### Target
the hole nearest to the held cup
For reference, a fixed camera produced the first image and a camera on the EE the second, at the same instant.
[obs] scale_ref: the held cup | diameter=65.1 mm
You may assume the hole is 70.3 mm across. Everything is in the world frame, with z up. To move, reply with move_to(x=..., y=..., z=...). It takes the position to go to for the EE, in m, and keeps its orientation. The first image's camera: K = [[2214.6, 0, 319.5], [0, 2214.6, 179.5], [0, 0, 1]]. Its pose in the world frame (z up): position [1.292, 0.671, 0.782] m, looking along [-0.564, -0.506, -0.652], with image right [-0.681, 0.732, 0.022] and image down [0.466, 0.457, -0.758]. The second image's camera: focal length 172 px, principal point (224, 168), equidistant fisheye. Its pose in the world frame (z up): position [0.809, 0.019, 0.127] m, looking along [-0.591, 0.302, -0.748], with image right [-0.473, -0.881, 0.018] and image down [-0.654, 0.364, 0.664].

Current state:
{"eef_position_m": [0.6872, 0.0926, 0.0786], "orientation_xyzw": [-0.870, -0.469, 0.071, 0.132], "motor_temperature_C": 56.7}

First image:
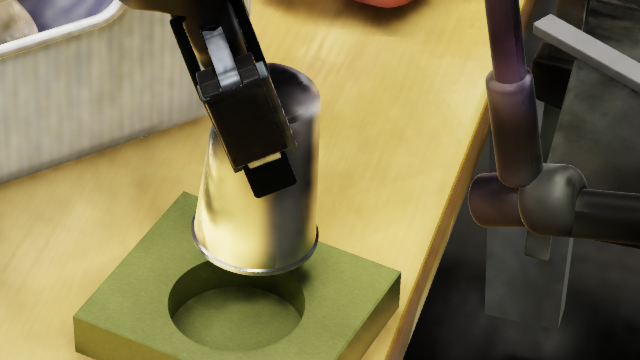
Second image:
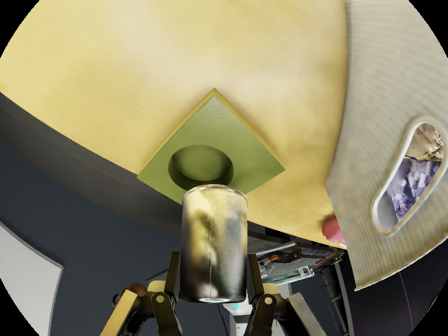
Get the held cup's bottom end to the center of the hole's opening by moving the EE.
move_to(x=0.7072, y=0.0992, z=0.0473)
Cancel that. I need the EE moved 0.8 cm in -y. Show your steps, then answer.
Now at [0.6872, 0.0926, 0.0786]
Move by [0.0000, -0.0080, 0.0000]
x: 0.6872 + 0.0000 = 0.6872
y: 0.0926 - 0.0080 = 0.0846
z: 0.0786 + 0.0000 = 0.0786
So: move_to(x=0.6872, y=0.0846, z=0.0786)
